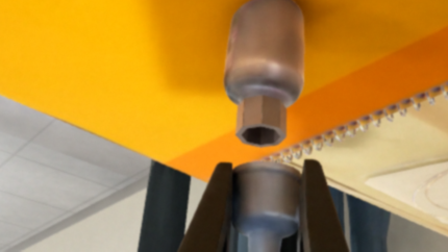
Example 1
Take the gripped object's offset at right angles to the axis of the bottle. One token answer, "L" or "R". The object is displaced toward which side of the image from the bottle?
R
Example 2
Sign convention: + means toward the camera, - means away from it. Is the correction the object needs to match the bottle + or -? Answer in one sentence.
The correction is -.
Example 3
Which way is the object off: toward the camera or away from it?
Toward the camera, 2.7 mm.
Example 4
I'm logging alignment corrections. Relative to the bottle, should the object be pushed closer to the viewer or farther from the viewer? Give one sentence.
It should be pushed farther from the viewer.
